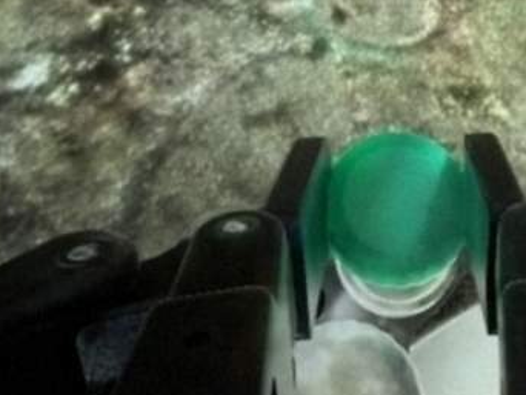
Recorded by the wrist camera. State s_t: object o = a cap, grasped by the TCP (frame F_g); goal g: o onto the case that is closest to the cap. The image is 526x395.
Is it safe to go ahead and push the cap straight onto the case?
Not yet. Tilt the cap's tail end 4° to the right and 5° further from the camera, pivoting on its lower end. Shift the cap 2.9 mm to the right and 5.1 mm nearer to the camera. Then slide it straight on.
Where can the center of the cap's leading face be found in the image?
(396, 210)
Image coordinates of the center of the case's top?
(399, 243)
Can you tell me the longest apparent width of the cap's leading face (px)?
150 px
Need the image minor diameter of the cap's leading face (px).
149 px
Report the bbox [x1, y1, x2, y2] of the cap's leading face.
[321, 140, 470, 290]
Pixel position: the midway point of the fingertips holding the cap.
(396, 177)
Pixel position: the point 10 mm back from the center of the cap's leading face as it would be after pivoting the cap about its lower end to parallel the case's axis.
(401, 194)
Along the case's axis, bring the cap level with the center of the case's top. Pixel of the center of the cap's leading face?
(394, 217)
